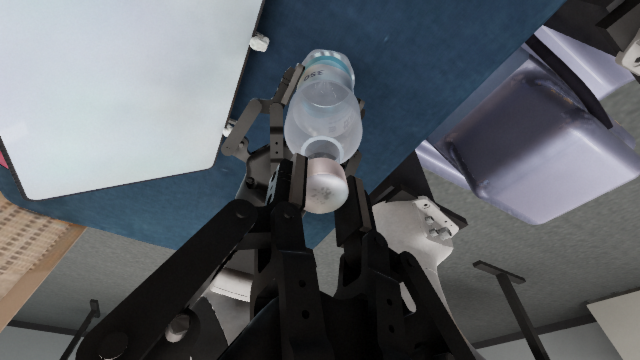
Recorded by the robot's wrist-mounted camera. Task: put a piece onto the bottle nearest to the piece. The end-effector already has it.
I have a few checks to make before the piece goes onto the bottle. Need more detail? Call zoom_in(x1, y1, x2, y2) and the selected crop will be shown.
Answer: zoom_in(270, 70, 410, 210)
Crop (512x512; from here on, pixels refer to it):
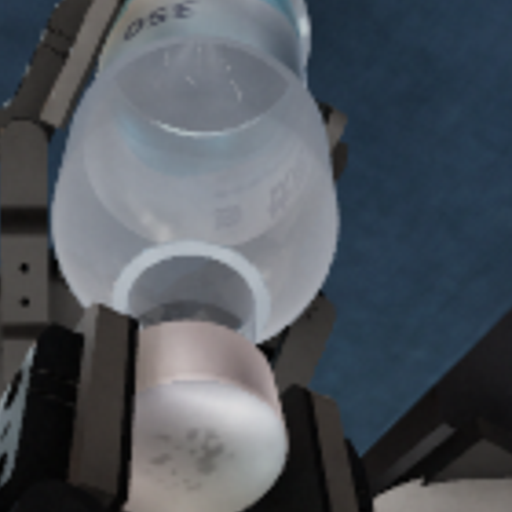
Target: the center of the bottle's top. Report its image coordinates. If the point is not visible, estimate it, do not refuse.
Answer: x=190, y=308
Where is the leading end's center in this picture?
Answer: x=182, y=396
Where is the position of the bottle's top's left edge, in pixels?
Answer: x=110, y=304
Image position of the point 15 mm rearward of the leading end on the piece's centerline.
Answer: x=189, y=459
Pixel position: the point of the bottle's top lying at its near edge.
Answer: x=194, y=241
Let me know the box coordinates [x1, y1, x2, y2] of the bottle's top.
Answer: [111, 242, 270, 367]
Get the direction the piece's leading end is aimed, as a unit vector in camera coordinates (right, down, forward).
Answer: [-0.07, -0.63, 0.78]
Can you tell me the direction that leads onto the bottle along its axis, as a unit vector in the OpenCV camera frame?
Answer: [0.04, -0.70, 0.72]
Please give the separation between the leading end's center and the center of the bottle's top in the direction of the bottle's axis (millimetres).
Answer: 34.3 mm
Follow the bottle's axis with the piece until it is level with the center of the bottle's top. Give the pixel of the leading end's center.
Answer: x=188, y=271
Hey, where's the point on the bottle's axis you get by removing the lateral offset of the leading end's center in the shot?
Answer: x=184, y=435
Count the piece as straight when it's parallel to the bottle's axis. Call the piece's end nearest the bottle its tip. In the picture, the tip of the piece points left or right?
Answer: left
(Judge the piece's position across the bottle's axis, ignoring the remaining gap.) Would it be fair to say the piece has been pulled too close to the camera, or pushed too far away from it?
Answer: pulled
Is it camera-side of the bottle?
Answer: Yes.
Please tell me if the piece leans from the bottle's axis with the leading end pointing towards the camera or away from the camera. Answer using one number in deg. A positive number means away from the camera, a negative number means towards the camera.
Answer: 6
